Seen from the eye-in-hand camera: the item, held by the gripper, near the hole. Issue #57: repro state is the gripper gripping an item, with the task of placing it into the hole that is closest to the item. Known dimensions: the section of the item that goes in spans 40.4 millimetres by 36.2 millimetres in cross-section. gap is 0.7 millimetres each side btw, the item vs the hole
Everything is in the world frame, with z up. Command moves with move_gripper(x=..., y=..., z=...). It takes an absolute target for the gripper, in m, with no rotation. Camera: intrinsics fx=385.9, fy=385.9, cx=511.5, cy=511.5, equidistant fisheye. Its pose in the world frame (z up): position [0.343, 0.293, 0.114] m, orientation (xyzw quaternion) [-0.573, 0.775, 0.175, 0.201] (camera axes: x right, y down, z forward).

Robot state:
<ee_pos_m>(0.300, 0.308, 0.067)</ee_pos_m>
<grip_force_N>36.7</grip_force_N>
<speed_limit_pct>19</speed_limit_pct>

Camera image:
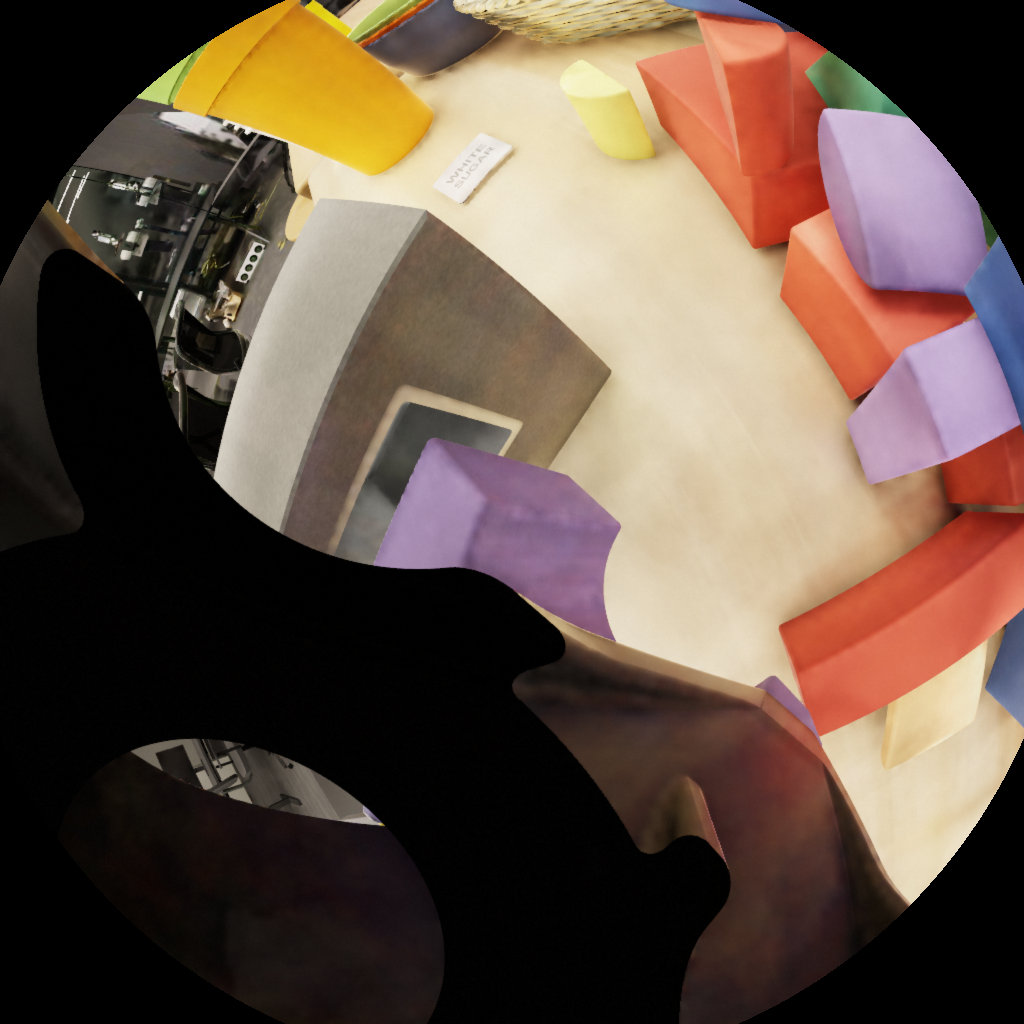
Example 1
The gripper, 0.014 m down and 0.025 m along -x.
move_gripper(x=0.275, y=0.308, z=0.053)
